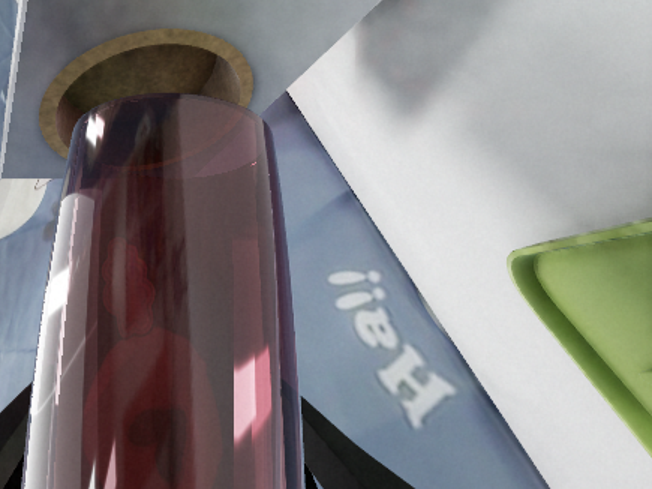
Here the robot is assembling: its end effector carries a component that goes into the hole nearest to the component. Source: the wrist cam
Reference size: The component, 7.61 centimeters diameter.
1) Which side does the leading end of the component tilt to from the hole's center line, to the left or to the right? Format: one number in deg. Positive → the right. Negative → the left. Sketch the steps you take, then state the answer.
Leading end at [172, 148]
50 mm back along its center line: [168, 294]
If it were straight, that would be at [214, 288]
The difference has a component of 46.6 px to the left
At about 3.27 px/mm, that's 46.6 / 3.27 = 14.3 mm
Its rear end leans asin(14.3 / 50) = 17° that way, so its leading end points to the right
Answer: 17

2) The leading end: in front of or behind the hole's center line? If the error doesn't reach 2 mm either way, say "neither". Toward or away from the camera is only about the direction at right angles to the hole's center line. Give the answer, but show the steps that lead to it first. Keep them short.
Leading end at [172, 148], hole at [153, 119]
Gap along the axis ≈ 15.8 mm
Pushed straight in, it lands at [163, 118]
Its miss has a component of 1.0 px away from the viewer
Scale that way ≈ 1.38 px/mm
Offset = 1.0 / 1.38 = 0.7 mm
Answer: neither

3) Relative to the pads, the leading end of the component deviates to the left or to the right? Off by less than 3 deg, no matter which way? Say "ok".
ok

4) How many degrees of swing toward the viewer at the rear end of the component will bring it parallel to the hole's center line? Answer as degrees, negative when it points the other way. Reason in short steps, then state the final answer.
If it were straight, the component would be seen about 60° from end-on
It's seen about 65° from end-on
Its rear end leans 65 - 60 = 5° away from the viewer, so its leading end points toward the viewer
Answer: 5
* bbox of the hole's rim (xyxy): [55, 43, 240, 166]
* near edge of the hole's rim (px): [131, 49]
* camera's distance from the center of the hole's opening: 12.0 cm
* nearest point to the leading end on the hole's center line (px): [162, 150]
